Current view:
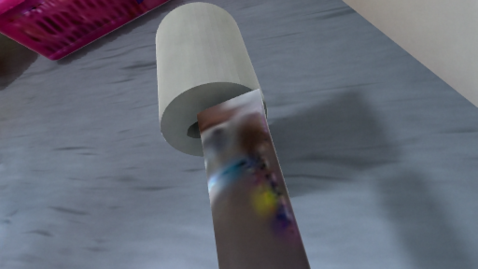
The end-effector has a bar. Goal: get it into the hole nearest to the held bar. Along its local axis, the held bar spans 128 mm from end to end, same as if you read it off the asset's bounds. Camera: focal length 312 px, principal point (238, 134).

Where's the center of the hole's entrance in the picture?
(215, 123)

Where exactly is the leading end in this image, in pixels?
(227, 101)

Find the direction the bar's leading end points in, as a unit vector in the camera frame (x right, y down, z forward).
[-0.17, -0.79, 0.59]

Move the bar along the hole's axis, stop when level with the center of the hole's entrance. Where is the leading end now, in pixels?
(225, 95)

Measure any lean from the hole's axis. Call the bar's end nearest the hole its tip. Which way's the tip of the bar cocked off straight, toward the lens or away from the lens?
Toward

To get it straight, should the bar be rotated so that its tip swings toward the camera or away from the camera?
Away from the camera

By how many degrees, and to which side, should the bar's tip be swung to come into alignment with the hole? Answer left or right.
2 degrees, left

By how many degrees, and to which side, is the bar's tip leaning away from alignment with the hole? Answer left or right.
2 degrees, right

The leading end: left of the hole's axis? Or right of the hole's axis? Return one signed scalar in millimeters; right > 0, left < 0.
5.7

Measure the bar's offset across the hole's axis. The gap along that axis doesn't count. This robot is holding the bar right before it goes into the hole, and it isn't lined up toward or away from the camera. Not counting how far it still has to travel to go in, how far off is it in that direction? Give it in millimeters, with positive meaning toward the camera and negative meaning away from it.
+12.4 mm

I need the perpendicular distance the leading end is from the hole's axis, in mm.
13.6 mm
